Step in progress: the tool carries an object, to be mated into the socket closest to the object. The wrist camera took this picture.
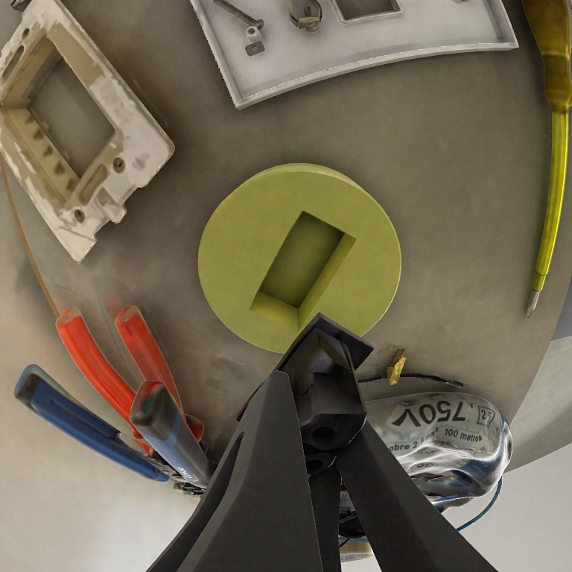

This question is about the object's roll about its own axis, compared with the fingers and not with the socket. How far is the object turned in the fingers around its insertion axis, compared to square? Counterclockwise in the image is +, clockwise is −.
-7°
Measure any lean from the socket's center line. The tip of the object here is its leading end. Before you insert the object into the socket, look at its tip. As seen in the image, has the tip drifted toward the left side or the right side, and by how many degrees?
The left side, 6 degrees
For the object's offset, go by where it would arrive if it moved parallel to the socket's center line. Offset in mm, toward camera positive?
-13.5 mm
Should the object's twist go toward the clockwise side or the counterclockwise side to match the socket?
counterclockwise
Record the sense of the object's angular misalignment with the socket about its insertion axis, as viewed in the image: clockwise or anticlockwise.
clockwise
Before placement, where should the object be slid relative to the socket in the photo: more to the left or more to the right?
It should be slid more to the left.
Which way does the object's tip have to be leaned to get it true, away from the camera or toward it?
Toward
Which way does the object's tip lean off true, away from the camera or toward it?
Away
